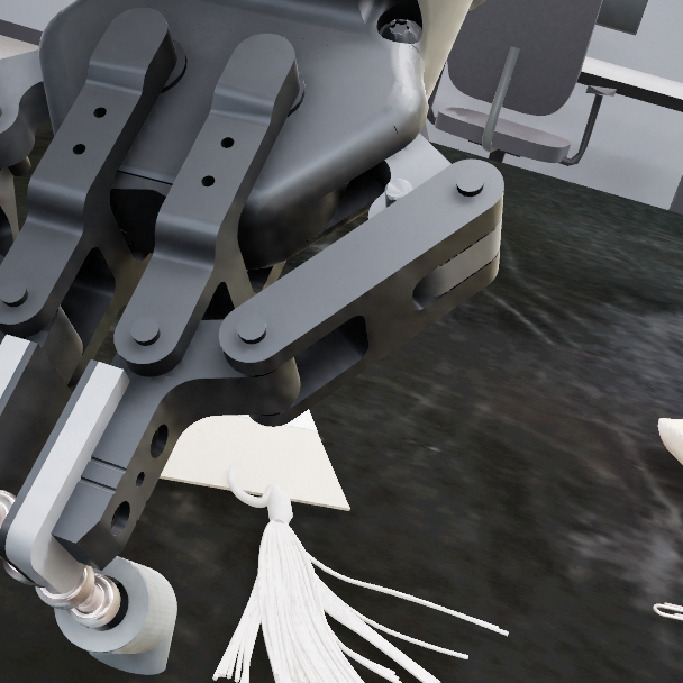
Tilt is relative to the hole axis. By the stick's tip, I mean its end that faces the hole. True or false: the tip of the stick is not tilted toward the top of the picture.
True

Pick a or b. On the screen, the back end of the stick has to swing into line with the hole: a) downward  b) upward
a

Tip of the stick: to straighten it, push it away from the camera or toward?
Away
